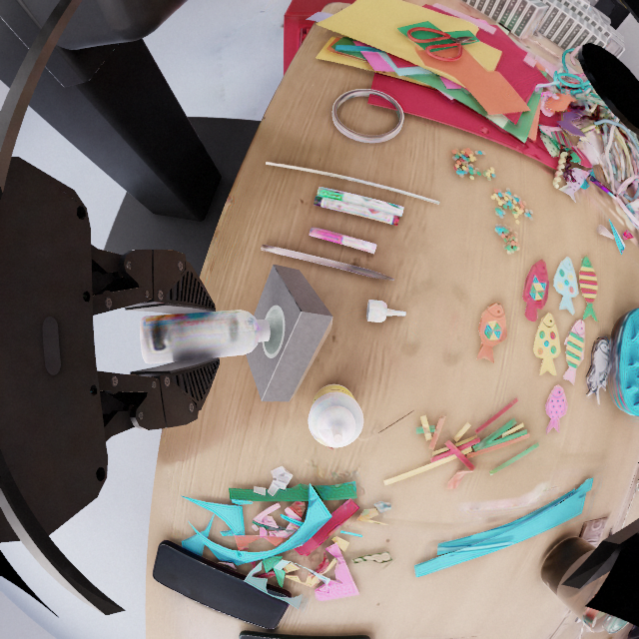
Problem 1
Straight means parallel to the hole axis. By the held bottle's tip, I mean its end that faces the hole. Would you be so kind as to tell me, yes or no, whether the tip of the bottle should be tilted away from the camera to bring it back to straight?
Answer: Yes

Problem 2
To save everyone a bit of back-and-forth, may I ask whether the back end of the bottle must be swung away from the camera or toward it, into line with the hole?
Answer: Toward

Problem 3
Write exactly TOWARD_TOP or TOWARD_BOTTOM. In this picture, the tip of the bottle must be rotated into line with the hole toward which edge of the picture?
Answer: TOWARD_BOTTOM

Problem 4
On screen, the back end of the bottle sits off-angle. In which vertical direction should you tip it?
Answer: Up

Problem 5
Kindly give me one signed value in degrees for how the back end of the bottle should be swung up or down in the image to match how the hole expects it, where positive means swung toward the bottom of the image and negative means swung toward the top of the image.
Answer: -11°
